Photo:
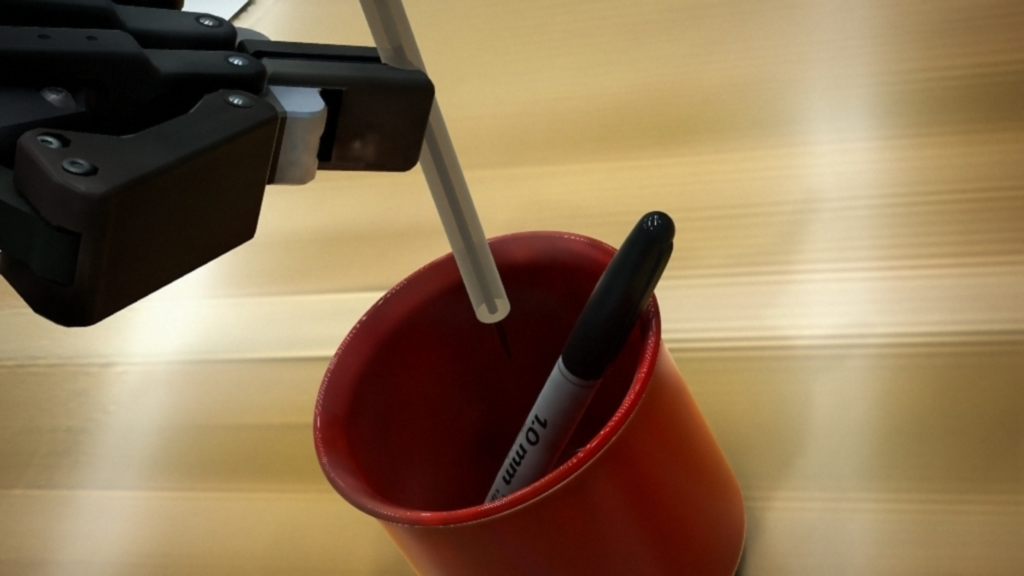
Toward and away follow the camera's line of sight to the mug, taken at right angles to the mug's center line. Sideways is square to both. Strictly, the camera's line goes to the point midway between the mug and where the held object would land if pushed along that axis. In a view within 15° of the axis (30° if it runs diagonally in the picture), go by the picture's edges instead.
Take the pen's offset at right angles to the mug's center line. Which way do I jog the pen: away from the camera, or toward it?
away
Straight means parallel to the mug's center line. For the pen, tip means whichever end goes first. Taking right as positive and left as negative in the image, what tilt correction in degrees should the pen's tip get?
9°
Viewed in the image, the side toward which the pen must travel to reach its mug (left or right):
Left
